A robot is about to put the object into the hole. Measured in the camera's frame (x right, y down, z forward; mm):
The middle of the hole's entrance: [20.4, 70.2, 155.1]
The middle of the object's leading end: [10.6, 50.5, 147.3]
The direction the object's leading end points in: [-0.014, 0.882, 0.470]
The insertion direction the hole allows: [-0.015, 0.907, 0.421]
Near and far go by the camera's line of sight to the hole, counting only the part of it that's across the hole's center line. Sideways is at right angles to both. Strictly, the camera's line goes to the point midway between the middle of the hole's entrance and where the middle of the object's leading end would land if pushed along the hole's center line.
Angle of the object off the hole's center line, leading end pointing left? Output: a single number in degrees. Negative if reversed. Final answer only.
0
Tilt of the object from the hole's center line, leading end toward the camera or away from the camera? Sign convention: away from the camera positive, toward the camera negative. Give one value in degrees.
3
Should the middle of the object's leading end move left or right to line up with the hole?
Right
